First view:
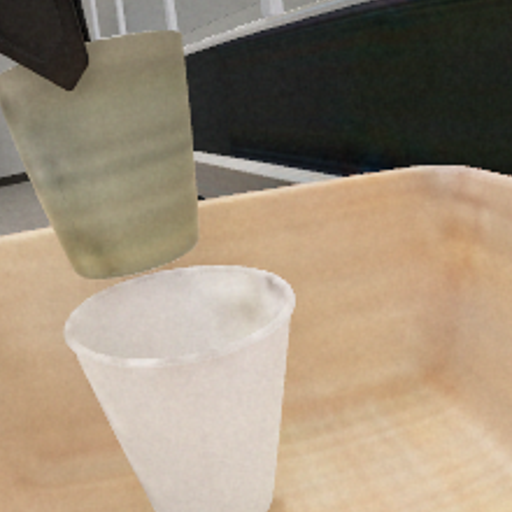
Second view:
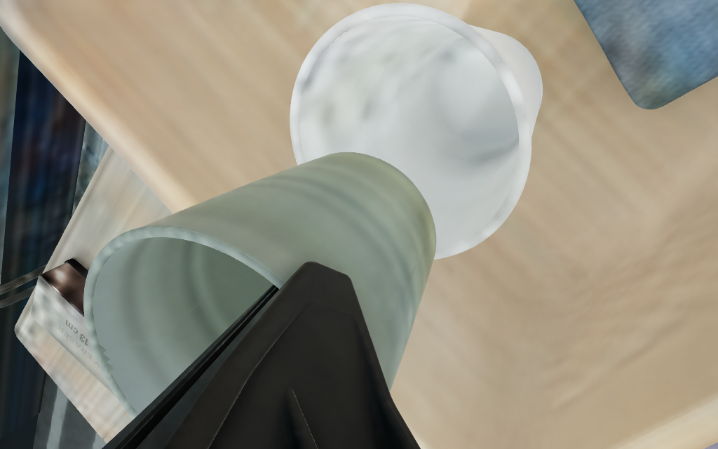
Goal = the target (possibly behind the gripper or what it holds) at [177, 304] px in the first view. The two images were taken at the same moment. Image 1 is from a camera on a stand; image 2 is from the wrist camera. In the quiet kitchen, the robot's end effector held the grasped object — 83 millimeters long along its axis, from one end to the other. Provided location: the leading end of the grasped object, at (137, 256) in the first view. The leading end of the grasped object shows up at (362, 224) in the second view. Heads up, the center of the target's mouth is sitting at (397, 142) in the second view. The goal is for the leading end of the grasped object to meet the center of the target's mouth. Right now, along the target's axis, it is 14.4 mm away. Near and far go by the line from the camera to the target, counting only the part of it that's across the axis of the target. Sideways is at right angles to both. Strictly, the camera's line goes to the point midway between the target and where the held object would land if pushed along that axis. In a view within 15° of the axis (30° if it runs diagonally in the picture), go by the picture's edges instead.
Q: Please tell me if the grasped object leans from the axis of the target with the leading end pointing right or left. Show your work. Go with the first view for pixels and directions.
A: Leading end at (137, 256)
50 mm back along its center line: (106, 137)
If it were straight, that would be at (116, 135)
The difference has a component of 11.1 px left
At about 2.54 px/mm, that's 11.1 / 2.54 = 4.4 mm
Its back end leans asin(4.4 / 50) = 5° that way, so its leading end points right
Answer: right
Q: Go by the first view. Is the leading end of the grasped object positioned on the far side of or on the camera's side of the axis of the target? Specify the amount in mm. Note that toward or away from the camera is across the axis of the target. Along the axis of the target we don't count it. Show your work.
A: The first view: leading end at (137, 256), target at (177, 304)
The second view: leading end at (362, 224), target at (397, 142)
Let g be the gap along the axis, d the offset away from the first view's camera, and s the offset to the right in the first view
s ≈ -12.3 mm
In the first view it looks 22.2 mm out along the axis: 0.92 g + 0.38 d + 0.01 s = 22.2
In the second view it looks 23.7 mm out along the axis: 0.47 g + 0.85 d + 0.25 s = 23.7
Solving: g = 14.6 mm, d = 23.4 mm
Answer: far side, 23.4 mm
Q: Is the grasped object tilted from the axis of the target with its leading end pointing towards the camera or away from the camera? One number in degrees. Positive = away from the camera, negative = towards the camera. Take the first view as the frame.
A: -1
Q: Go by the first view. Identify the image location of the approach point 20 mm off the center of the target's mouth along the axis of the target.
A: (169, 254)
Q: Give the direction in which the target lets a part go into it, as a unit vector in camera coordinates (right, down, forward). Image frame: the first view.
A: [0.13, 0.96, 0.26]
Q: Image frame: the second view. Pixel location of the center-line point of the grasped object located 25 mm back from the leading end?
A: (329, 260)
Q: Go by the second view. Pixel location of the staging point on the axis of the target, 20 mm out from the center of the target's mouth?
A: (370, 157)
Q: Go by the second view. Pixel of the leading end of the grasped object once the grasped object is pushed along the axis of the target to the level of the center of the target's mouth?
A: (381, 210)
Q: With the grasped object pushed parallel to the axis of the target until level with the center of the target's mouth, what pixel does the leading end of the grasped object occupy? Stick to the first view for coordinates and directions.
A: (143, 289)
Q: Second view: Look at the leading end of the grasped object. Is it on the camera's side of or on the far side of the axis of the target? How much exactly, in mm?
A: far side, 20.7 mm
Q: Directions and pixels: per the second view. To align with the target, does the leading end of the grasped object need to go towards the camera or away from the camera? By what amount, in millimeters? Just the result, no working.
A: towards, 20.7 mm
